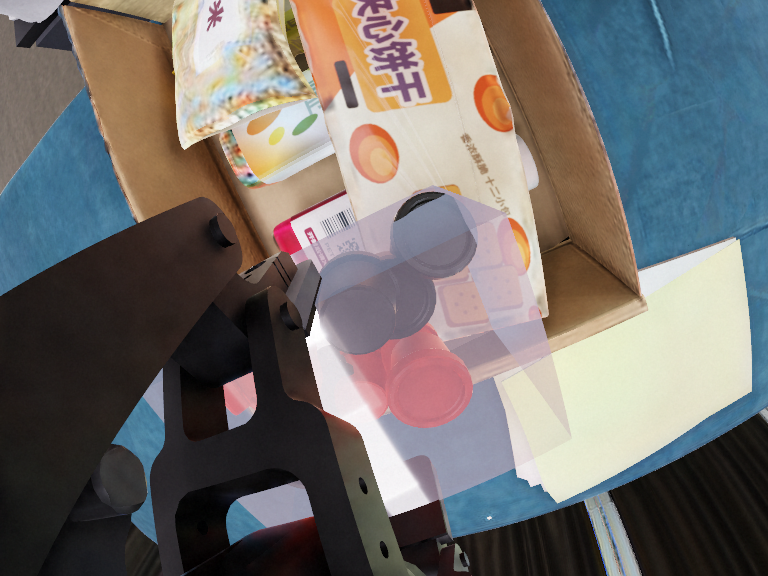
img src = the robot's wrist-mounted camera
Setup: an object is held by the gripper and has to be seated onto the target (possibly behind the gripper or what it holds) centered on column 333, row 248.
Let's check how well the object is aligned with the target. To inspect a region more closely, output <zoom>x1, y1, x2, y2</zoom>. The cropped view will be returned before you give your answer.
<zoom>60, 70, 500, 510</zoom>
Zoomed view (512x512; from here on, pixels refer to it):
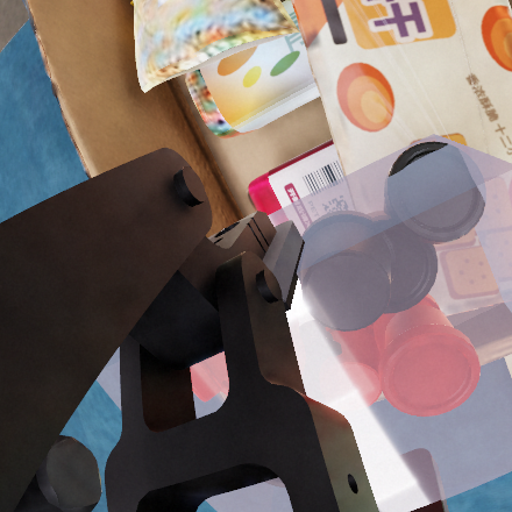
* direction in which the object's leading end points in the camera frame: [-0.07, -0.33, 0.94]
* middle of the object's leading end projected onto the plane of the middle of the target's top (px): (373, 226)
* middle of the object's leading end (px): (351, 281)
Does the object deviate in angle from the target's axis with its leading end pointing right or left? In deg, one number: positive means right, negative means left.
-10.4
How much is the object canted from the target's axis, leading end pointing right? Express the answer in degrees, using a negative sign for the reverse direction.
-10.4
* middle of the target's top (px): (317, 207)
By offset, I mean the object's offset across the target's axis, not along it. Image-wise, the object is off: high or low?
Low
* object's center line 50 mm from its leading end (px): (354, 346)
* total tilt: 10.4 degrees
